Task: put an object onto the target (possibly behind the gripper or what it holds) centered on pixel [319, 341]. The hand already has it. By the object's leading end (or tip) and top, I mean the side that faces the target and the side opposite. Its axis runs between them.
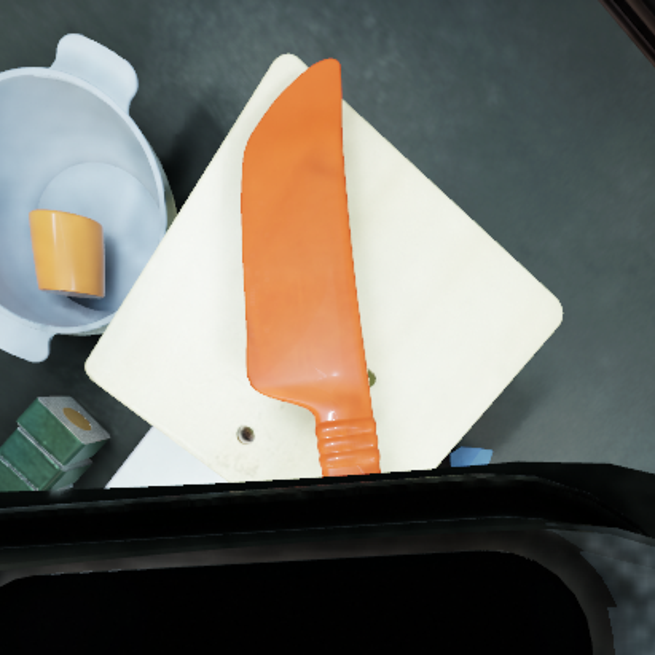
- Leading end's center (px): (340, 360)
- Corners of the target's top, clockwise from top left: (283, 41), (573, 310), (347, 573), (77, 371)
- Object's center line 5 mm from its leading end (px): (340, 356)
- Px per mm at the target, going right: 2.3
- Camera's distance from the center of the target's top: 21.5 cm
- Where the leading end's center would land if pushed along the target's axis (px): (341, 365)
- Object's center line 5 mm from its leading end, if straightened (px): (340, 359)

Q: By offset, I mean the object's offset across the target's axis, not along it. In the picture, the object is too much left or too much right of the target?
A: Too much right

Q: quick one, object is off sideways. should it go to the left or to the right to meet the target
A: to the left

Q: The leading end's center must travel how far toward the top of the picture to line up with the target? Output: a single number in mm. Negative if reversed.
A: 9.8

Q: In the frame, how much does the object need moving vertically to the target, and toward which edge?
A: 9.8 mm, toward the top edge

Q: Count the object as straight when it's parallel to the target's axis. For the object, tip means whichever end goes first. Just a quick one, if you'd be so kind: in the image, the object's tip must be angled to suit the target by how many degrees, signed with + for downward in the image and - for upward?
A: -12°

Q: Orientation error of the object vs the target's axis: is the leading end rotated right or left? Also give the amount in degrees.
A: 2 degrees right

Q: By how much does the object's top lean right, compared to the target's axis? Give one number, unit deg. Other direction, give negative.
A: -2
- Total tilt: 12 degrees
